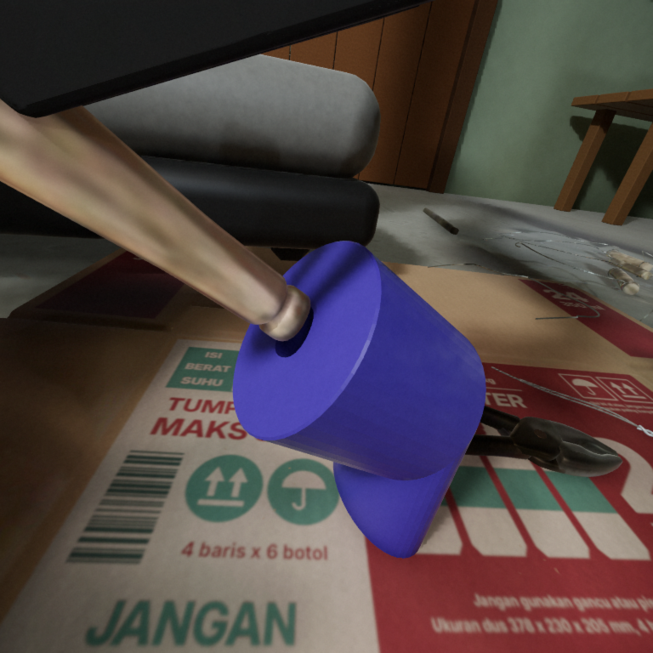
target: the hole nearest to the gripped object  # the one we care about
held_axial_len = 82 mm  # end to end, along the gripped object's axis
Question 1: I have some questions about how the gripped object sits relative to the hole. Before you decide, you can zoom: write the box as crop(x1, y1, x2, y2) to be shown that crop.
crop(100, 100, 440, 440)
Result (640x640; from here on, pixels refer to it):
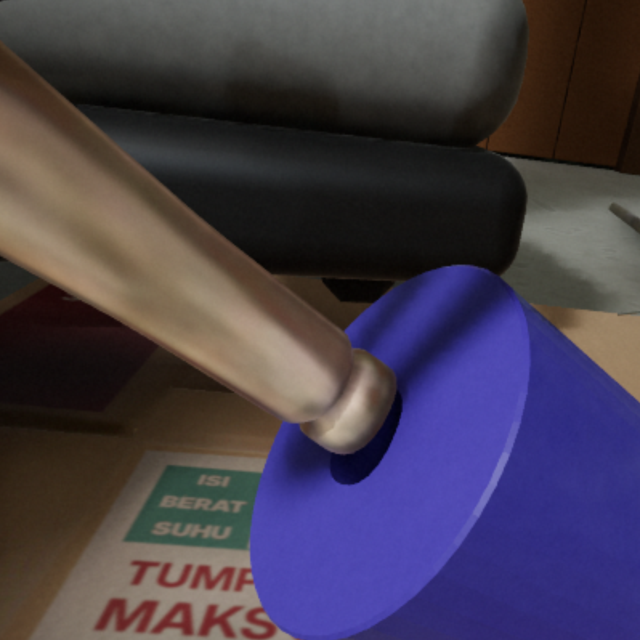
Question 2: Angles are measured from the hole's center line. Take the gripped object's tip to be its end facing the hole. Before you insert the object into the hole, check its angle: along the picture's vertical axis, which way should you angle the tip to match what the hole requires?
Up
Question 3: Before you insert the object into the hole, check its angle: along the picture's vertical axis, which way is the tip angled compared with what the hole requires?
Down
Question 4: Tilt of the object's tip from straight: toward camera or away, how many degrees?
Away, 8°
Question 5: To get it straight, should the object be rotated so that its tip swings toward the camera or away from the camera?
Toward the camera
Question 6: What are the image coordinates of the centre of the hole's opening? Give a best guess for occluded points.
(364, 434)
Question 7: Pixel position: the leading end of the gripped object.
(360, 409)
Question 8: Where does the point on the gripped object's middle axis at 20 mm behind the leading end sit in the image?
(253, 334)
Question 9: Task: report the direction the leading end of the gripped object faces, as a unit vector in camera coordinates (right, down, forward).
[0.59, 0.45, 0.67]
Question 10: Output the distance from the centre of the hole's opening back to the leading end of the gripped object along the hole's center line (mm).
3.0 mm
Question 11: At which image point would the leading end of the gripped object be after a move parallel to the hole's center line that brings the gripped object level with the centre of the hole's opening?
(375, 418)
